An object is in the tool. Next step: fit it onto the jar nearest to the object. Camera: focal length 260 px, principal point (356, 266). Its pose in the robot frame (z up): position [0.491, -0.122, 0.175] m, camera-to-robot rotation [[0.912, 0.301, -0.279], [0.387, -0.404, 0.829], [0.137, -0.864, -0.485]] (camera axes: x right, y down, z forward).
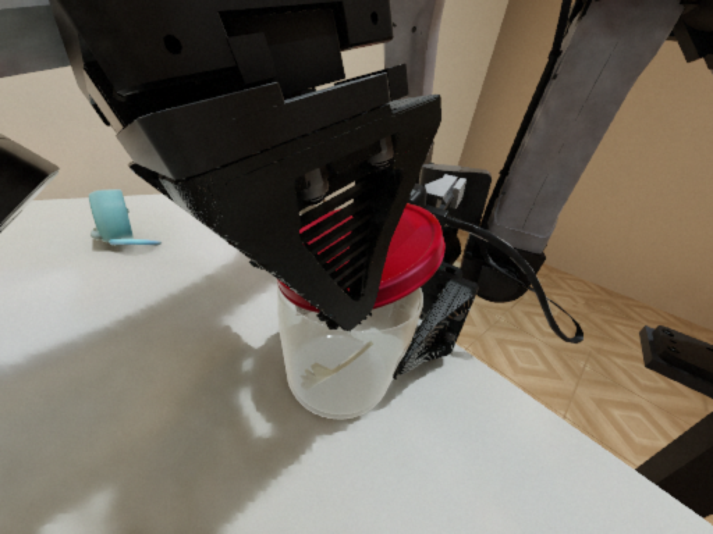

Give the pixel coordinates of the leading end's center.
(357, 252)
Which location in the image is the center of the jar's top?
(352, 281)
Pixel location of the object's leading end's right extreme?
(443, 240)
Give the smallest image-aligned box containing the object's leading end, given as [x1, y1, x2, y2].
[278, 213, 444, 314]
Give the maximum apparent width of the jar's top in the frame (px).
146 px
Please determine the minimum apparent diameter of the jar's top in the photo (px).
81 px
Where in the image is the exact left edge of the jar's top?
(281, 270)
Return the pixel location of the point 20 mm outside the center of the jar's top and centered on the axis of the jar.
(356, 253)
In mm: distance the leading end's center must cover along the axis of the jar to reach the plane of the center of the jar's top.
21.0 mm
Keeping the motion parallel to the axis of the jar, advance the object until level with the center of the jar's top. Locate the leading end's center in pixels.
(353, 281)
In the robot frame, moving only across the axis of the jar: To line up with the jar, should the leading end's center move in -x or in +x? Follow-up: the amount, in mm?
-x, 0.5 mm
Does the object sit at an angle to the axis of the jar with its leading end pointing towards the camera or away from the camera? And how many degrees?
Away, 9°
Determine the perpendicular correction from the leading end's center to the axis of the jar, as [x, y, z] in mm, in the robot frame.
[-0.5, 0.0, 0.0]
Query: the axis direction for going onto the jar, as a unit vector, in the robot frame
[0.00, 0.00, -1.00]
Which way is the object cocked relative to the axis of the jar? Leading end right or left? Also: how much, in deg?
Right, 20°
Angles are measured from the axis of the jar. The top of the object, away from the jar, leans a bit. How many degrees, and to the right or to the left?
20° to the left
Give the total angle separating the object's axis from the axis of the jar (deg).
22°
